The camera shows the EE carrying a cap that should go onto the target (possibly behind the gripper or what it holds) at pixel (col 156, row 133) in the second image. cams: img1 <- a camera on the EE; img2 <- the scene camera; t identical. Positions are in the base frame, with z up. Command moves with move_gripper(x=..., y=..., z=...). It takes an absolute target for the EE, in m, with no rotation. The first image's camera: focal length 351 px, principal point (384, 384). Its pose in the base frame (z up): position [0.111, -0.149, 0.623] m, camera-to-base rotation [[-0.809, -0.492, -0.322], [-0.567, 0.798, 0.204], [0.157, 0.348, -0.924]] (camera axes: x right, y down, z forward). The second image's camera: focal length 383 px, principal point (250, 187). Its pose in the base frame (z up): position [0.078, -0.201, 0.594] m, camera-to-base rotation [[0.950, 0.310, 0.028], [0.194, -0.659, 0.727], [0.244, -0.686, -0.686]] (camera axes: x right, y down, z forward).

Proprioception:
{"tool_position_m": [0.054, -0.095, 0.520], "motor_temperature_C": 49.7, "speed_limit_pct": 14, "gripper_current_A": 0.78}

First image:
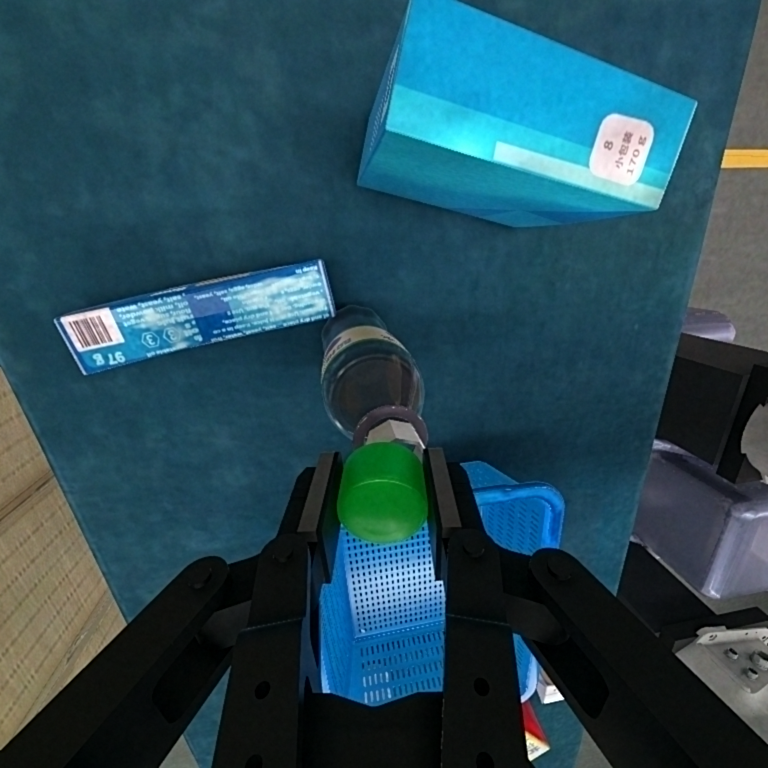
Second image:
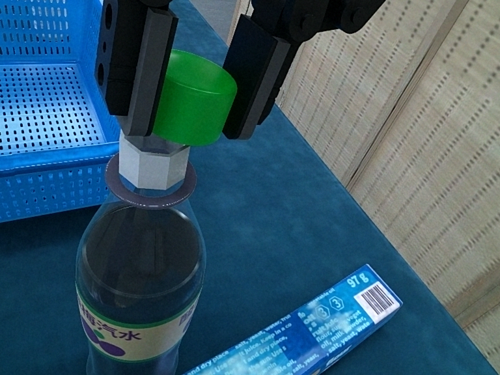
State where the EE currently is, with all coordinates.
[0.054, -0.095, 0.520]
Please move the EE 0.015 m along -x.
move_gripper(x=0.039, y=-0.095, z=0.520)
